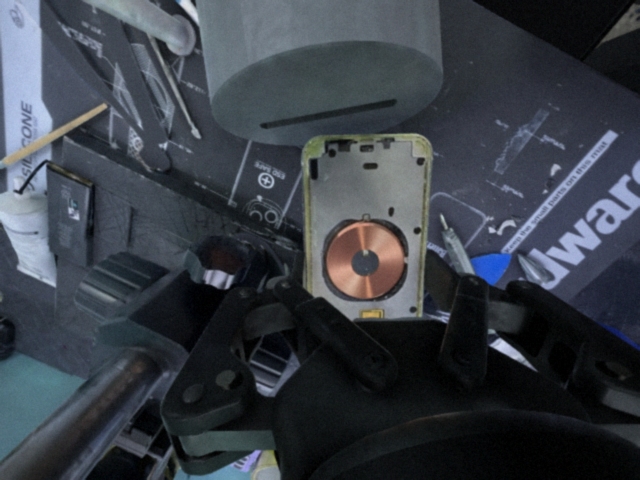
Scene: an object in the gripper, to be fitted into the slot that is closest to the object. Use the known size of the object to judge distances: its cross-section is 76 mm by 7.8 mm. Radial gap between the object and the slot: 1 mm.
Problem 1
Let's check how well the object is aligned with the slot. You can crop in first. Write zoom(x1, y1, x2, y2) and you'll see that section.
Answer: zoom(200, 0, 570, 370)
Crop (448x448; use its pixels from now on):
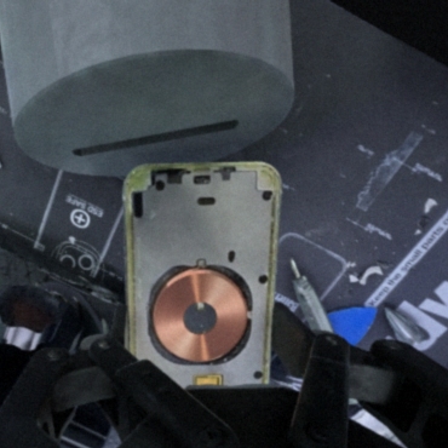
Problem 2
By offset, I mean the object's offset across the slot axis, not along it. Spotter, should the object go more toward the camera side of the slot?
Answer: Yes
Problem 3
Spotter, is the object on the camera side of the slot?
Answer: No
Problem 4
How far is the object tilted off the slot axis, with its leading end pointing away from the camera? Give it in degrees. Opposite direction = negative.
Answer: -5
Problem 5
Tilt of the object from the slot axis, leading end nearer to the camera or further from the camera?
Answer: Nearer
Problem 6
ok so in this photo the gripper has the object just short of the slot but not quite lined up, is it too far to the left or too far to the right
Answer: too far to the right
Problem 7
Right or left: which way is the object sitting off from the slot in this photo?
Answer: right
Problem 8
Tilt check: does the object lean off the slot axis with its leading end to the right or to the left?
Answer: Right
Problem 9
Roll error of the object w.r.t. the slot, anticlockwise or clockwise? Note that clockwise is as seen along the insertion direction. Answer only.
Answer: Clockwise
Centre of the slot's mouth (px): [151, 139]
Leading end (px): [202, 163]
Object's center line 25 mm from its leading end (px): [201, 217]
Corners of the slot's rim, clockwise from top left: [69, 150], [239, 118], [237, 128], [77, 156]
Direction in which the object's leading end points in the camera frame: [-0.02, -0.98, -0.20]
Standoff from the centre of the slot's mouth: 12.9 mm
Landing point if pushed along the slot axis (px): [199, 134]
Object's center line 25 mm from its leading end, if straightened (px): [207, 216]
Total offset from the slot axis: 22.6 mm
